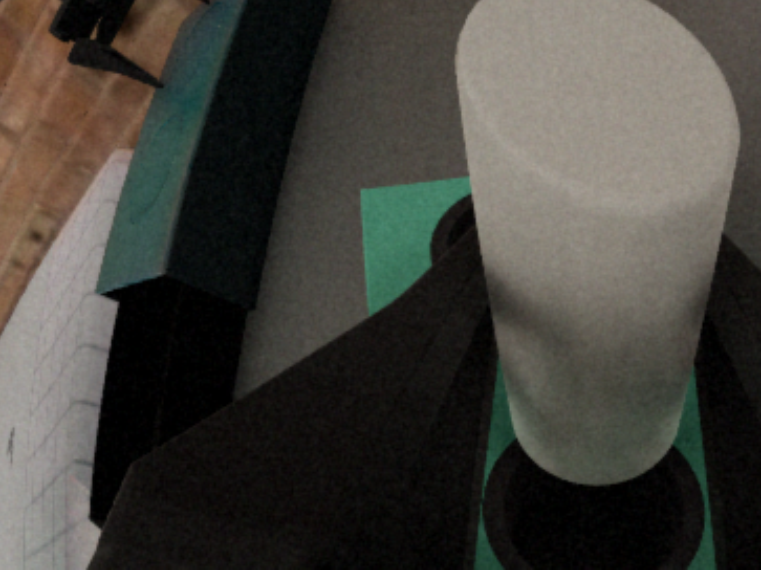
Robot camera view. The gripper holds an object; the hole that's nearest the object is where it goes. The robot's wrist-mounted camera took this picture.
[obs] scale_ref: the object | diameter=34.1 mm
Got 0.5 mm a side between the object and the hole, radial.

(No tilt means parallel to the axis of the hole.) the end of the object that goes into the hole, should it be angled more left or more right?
left

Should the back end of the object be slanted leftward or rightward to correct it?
It should be slanted rightward.

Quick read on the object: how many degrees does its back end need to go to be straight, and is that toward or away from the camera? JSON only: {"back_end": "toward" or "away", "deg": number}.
{"back_end": "toward", "deg": 2}

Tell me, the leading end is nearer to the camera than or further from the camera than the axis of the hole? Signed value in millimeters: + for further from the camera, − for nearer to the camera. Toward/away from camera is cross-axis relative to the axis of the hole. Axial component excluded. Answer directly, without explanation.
19.8

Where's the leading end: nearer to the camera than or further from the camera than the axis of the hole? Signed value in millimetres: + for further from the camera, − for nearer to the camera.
19.8
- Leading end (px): [595, 412]
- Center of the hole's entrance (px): [594, 508]
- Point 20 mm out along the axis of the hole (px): [602, 476]
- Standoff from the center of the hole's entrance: 3.3 mm
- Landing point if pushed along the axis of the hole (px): [594, 419]
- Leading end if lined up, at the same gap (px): [595, 503]
